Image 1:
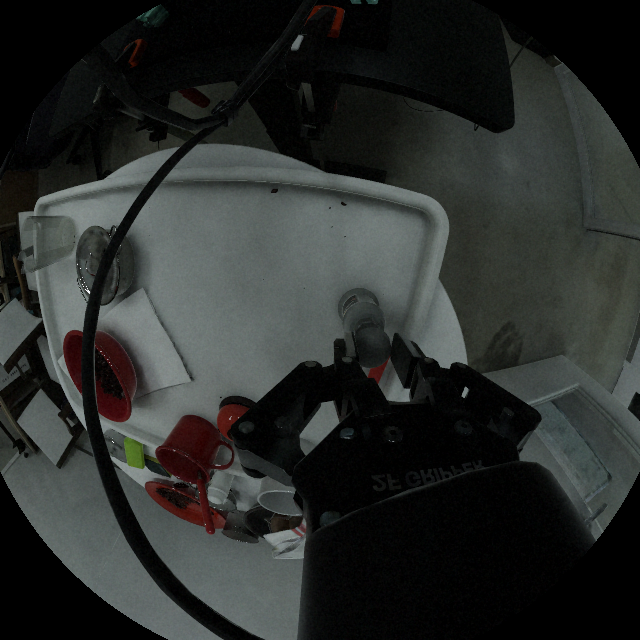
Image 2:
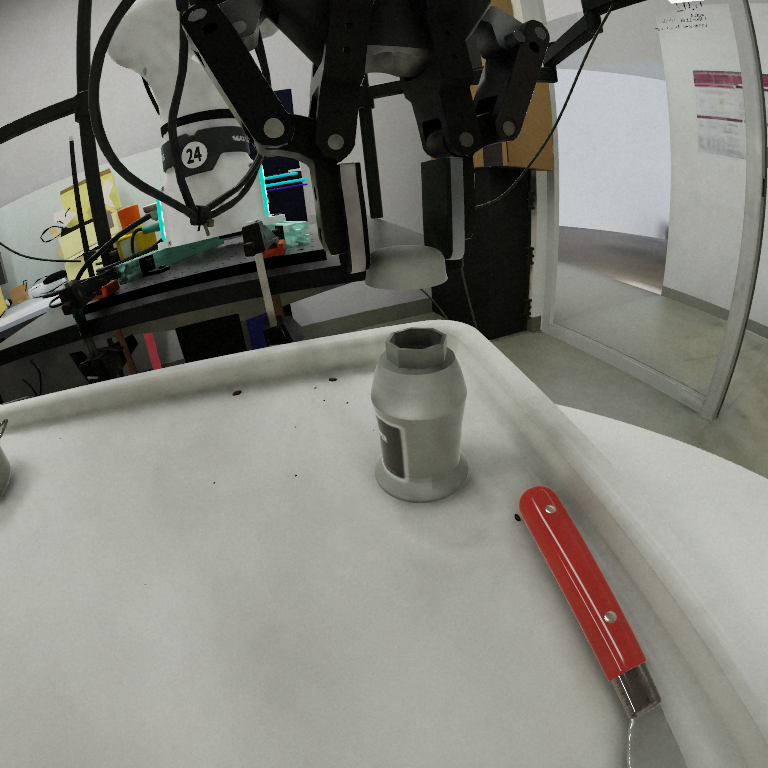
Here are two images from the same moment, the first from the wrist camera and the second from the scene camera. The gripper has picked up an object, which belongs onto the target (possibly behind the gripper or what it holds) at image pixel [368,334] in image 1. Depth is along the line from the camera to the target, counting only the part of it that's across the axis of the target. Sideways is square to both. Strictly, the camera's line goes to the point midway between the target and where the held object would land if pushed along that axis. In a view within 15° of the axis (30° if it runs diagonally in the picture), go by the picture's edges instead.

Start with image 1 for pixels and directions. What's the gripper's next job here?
Move the object 2 mm to the right and 2 mm away from the viewer. Then guide it straight on.
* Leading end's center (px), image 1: (370, 346)
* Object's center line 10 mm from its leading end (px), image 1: (372, 353)
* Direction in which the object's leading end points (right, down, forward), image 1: [0.02, -0.37, 0.93]
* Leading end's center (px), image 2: (406, 278)
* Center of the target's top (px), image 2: (416, 338)
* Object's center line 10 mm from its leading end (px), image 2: (404, 251)
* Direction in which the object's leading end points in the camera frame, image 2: [0.07, 0.87, 0.50]
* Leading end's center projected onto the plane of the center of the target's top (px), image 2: (410, 338)
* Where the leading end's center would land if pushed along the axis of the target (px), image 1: (365, 333)
